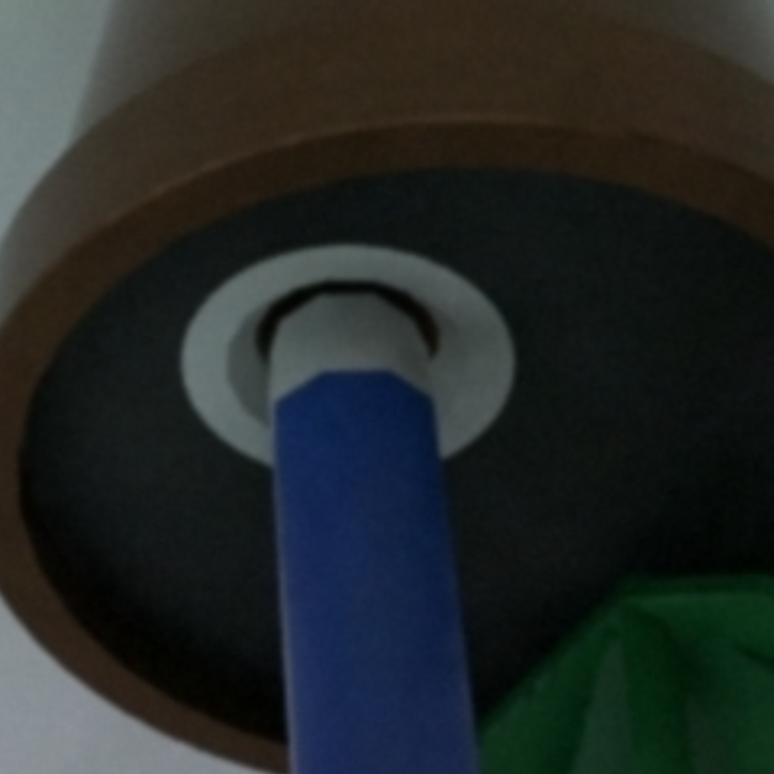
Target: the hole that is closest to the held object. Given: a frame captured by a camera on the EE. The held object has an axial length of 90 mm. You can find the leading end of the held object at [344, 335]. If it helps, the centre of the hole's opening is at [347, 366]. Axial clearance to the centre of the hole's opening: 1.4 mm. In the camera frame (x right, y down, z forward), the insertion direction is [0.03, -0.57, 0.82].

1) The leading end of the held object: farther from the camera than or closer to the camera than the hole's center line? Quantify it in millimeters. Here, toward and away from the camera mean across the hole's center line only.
Closer, 4.4 mm
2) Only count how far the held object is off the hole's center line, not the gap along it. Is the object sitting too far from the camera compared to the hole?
No
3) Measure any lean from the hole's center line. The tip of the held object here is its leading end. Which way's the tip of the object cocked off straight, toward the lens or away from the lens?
Toward
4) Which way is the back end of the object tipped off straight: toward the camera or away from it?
The back end is tipped away from the camera.
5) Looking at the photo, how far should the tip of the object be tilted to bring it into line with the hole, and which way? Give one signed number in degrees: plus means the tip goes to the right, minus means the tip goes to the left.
4°
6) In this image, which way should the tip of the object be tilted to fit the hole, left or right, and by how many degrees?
Right, 4 degrees
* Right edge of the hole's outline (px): [461, 366]
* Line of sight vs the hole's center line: 47 degrees
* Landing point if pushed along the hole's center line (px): [344, 319]
